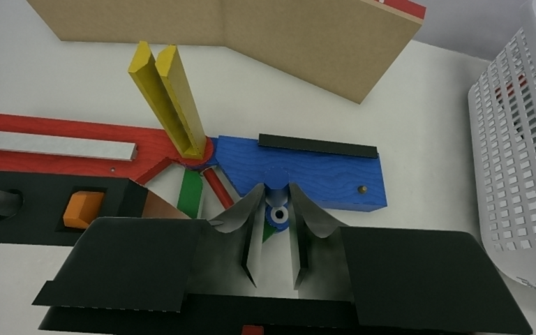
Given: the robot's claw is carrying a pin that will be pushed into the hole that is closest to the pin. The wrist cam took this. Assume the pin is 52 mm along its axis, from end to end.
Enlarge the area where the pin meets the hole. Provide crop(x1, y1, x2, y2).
crop(220, 150, 320, 250)
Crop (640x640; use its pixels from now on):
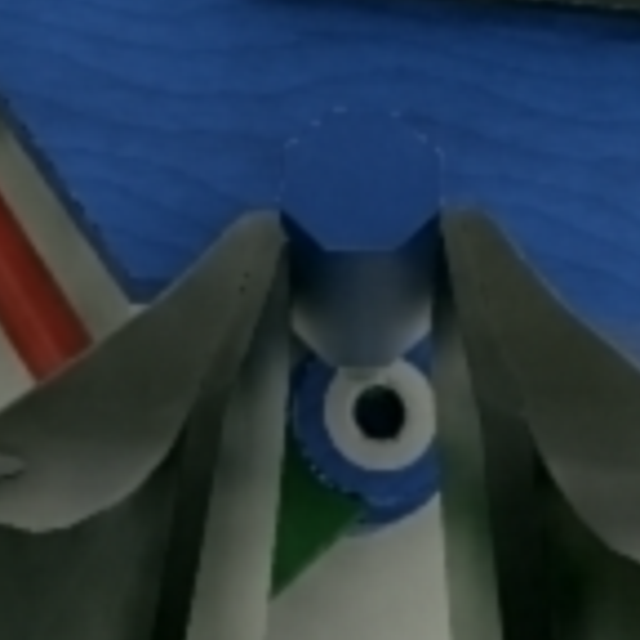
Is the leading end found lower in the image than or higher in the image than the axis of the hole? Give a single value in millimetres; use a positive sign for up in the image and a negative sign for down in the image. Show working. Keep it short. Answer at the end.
Leading end at x=360, y=375, hole at x=380, y=411
Gap along the axis ≈ 11.5 mm
Pushed straight in, it lands at x=348, y=391
Its miss has a component of 19.3 px up in the image
Scale that way ≈ 7.22 px/mm
Offset = 19.3 / 7.22 = 2.7 mm
Answer: 2.7
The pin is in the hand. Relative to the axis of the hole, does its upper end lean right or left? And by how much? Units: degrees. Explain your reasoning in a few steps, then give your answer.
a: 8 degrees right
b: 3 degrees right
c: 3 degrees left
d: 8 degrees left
Leading end at x=360, y=375
50 mm back along its center line: x=360, y=190
If it were straight, that would be at x=436, y=273
The difference has a component of 71.3 px left
At about 9.91 px/mm, that's 71.3 / 9.91 = 7.2 mm
Its upper end leans asin(7.2 / 50) = 8° that way, so its leading end points right
Answer: d
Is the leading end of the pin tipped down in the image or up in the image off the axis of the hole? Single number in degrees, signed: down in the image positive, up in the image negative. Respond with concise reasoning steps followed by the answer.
Leading end at x=360, y=375
50 mm back along its center line: x=360, y=190
If it were straight, that would be at x=436, y=273
The difference has a component of 84.1 px up in the image
At about 9.69 px/mm, that's 84.1 / 9.69 = 8.7 mm
Its upper end leans asin(8.7 / 50) = 10° that way, so its leading end points down in the image
Answer: 10
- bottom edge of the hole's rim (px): x=381, y=443
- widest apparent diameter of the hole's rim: 63 px
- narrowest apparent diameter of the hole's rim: 59 px
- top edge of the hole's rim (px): x=380, y=380
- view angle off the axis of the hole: 14 degrees
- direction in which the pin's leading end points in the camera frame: [0.03, 0.54, 0.84]
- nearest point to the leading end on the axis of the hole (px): x=394, y=396
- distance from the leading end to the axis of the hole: 5.3 mm
